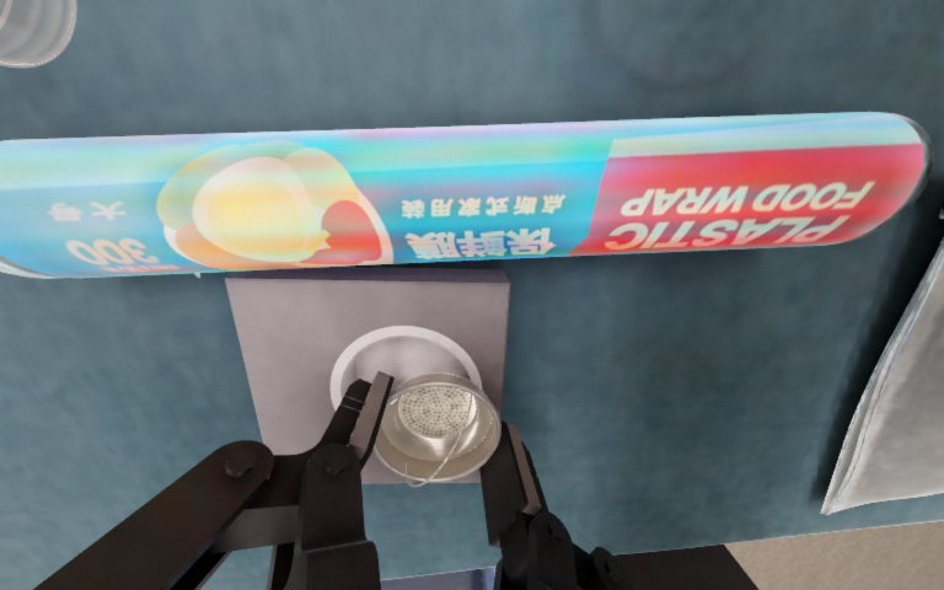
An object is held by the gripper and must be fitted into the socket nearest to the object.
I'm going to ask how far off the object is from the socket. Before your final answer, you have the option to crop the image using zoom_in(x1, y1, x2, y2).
zoom_in(220, 180, 600, 560)
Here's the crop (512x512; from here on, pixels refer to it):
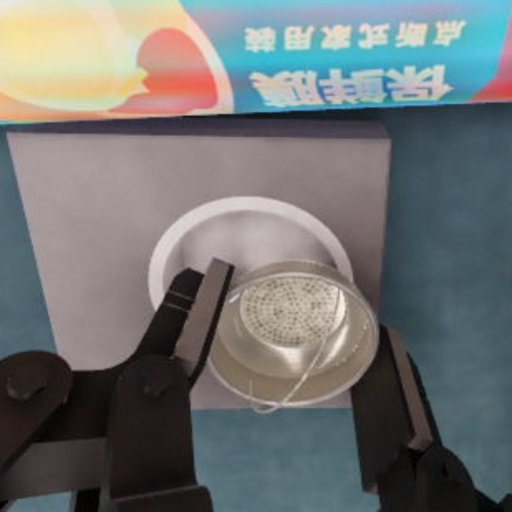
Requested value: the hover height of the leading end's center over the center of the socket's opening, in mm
1.4 mm
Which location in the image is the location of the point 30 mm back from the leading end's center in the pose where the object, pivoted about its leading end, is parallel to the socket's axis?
(284, 387)
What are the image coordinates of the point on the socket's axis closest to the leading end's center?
(251, 292)
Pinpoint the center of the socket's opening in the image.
(252, 289)
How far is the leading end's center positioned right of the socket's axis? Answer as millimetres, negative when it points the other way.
+14.4
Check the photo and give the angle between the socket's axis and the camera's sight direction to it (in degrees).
38 degrees
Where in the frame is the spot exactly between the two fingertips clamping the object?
(295, 325)
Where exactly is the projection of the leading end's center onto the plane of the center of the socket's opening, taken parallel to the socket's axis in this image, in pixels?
(294, 305)
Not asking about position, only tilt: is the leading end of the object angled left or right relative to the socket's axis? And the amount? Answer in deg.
Left, 3 degrees
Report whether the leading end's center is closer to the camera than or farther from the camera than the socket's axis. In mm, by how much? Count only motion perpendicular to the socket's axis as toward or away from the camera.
Farther, 3.3 mm
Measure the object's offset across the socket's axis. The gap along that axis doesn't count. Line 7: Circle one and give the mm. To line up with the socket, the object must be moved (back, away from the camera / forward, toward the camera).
Forward, toward the camera, 3.3 mm
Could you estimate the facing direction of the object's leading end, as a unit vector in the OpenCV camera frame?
[-0.08, -0.35, 0.93]
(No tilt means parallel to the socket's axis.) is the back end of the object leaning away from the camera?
yes
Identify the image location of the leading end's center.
(293, 308)
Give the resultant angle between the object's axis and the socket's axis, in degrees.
4 degrees
